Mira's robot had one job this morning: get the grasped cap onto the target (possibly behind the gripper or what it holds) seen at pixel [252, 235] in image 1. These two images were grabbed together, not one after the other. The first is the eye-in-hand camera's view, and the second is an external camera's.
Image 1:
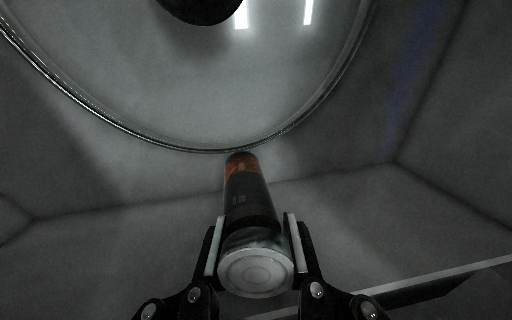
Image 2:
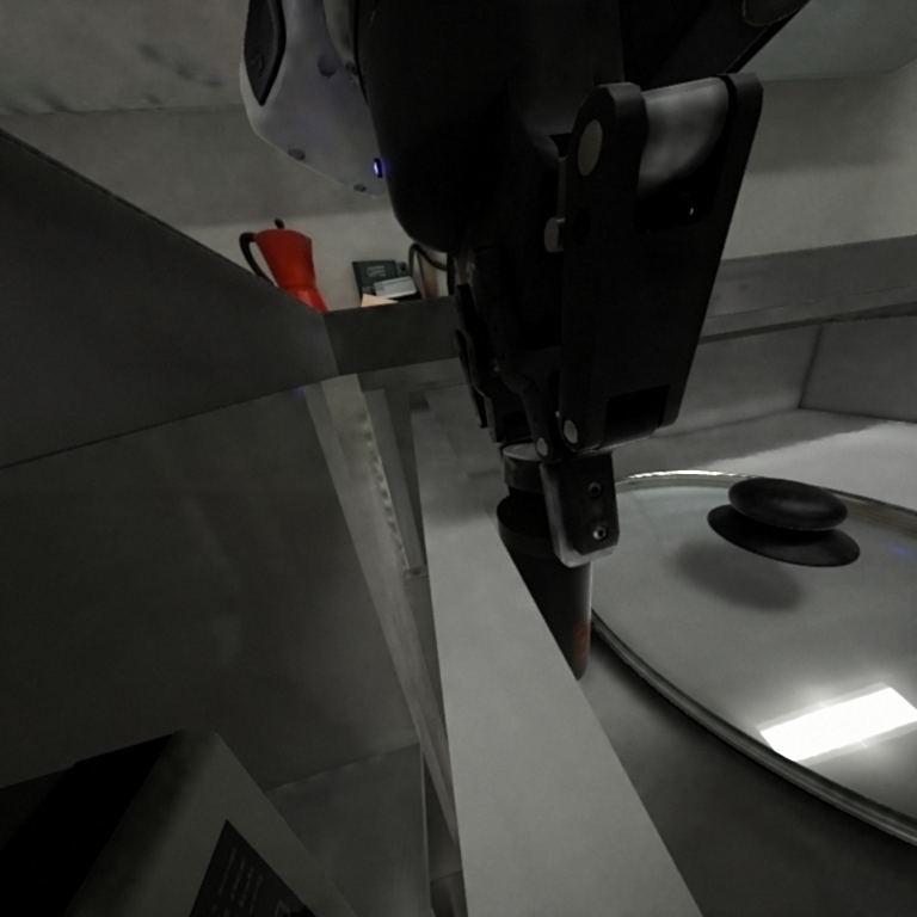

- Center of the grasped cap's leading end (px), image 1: (256,252)
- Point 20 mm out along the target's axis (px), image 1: (257,268)
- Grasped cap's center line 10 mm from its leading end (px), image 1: (256,270)
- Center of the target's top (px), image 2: (542,509)
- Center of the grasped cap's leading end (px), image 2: (552,479)
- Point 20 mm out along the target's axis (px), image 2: (541,467)
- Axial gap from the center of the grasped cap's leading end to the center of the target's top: 13.5 mm
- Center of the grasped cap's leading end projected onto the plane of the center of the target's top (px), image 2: (552,507)
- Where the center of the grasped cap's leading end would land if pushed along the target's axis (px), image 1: (253,231)
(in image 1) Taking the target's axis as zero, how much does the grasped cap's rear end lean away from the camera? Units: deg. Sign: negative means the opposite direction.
-8
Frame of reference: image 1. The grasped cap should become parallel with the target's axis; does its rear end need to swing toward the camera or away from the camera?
Away
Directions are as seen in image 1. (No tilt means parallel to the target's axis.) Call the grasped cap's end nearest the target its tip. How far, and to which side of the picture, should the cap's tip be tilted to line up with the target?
9° to the left
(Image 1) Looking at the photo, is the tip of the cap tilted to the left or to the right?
To the right.
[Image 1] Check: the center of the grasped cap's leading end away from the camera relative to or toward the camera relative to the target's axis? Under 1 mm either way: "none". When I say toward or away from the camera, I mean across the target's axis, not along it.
Toward
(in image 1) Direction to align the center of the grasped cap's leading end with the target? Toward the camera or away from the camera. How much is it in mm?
4.3 mm away
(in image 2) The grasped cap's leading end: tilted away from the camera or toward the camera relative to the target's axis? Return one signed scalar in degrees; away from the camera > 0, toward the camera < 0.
-11
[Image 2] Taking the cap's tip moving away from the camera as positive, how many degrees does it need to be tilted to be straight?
11°
